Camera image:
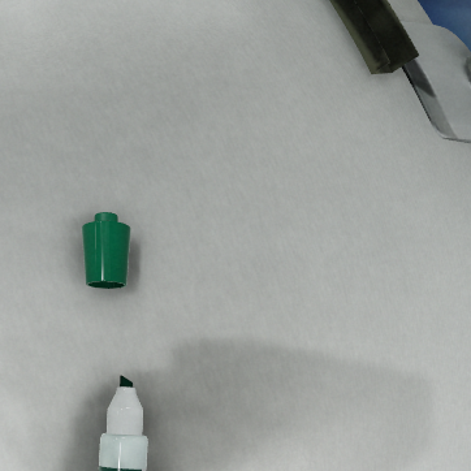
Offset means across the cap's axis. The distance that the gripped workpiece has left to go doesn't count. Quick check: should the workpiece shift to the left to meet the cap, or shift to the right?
It should shift to the left.
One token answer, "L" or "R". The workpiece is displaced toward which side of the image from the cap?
R
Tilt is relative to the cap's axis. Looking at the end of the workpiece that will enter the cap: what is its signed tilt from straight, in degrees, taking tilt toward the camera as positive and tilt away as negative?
-7°
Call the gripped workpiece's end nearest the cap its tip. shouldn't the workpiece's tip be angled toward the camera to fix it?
yes
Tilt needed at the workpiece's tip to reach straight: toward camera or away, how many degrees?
Toward, 7°
